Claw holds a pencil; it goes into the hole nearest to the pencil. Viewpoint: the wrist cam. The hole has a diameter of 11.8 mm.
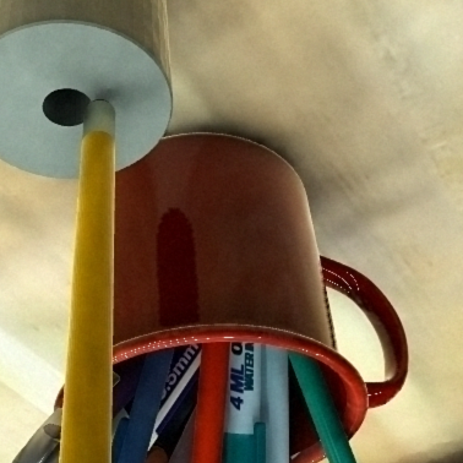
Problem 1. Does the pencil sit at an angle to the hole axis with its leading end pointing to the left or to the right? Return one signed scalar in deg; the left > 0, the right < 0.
-1.0
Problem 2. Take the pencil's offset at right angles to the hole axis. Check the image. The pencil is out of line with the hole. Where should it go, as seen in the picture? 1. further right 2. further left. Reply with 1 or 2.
2
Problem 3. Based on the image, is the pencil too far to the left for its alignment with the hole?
No
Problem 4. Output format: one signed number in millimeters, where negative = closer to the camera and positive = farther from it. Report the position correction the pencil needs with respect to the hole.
2.9
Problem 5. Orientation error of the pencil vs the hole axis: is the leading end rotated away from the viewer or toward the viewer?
away
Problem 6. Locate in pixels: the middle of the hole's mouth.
(67, 107)
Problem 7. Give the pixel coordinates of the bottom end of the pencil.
(100, 109)
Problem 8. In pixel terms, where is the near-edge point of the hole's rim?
(68, 88)
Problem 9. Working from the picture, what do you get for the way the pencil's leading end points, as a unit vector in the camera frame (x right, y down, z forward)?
[-0.03, -0.56, 0.83]
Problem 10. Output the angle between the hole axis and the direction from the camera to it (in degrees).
41.8°
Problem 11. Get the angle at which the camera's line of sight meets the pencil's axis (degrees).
30.3°
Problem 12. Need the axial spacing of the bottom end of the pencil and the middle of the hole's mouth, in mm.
3.3 mm
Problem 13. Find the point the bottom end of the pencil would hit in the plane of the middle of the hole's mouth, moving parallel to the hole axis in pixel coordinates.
(100, 99)
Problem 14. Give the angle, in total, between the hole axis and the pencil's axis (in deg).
11.5°
